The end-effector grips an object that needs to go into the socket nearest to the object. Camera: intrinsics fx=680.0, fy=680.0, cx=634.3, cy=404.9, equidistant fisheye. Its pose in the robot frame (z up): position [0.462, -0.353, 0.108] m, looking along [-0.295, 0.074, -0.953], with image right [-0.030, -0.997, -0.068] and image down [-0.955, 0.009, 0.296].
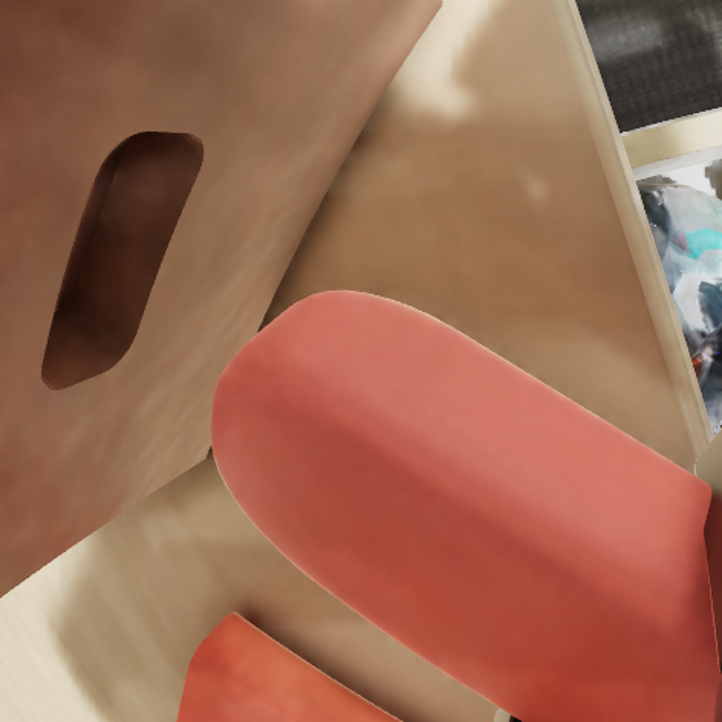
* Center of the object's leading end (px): [249, 373]
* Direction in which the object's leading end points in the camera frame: [-0.82, -0.56, -0.13]
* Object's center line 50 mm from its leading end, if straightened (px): [630, 640]
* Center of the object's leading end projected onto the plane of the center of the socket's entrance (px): [114, 257]

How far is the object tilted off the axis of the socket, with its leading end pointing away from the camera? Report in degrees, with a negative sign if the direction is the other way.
0

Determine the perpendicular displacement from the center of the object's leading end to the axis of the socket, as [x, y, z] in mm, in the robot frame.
[-1.0, 0.8, -1.1]

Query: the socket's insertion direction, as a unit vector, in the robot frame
[0.61, 0.79, 0.00]

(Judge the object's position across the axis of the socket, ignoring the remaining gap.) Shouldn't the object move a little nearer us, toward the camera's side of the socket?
No

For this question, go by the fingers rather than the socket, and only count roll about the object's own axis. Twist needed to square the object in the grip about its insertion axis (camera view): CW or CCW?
CW

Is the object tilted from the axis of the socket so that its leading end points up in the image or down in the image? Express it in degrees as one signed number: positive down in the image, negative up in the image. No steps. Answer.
1

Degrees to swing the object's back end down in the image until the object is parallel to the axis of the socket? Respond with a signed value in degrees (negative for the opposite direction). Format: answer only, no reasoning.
1

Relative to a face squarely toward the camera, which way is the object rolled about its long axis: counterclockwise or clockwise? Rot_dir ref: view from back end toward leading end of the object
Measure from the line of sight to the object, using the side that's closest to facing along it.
Clockwise

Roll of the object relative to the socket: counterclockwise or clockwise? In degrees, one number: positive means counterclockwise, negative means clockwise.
23
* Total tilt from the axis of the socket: 1 deg
